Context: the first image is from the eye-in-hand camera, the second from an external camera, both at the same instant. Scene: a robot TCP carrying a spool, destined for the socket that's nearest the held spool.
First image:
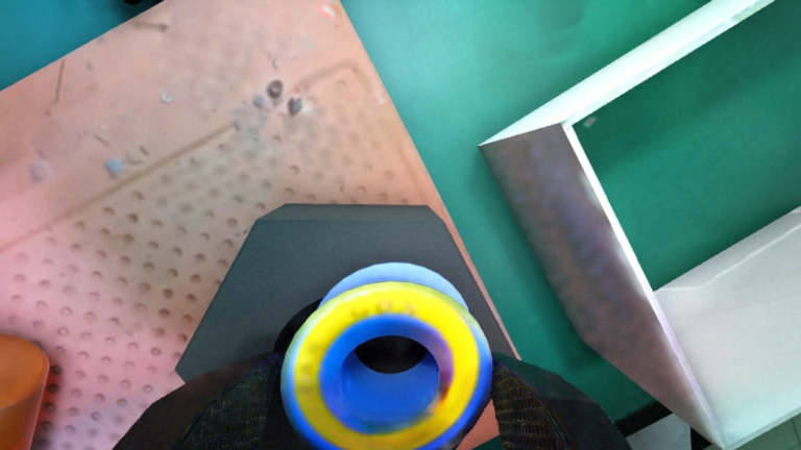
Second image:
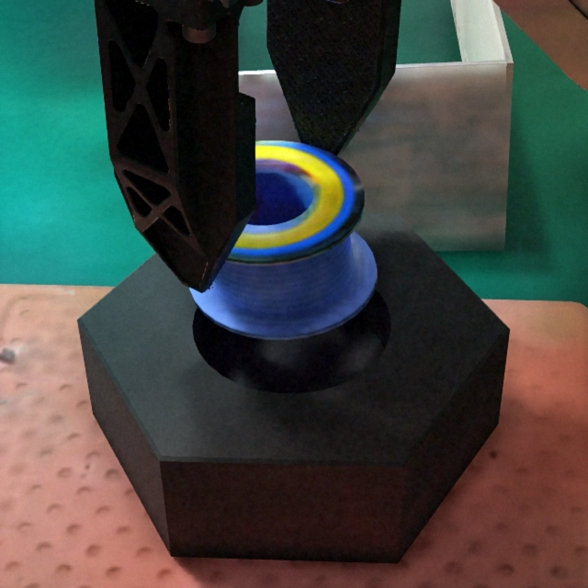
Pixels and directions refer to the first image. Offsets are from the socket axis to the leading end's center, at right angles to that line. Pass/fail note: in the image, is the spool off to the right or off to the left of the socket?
Off to the right

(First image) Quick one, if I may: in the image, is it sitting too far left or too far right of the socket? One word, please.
right

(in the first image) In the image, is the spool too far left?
No

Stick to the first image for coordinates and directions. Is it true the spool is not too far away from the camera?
Yes

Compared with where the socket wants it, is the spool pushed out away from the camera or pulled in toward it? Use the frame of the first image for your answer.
Pulled in

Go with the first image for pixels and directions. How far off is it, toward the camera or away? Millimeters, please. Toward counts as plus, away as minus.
+9 mm
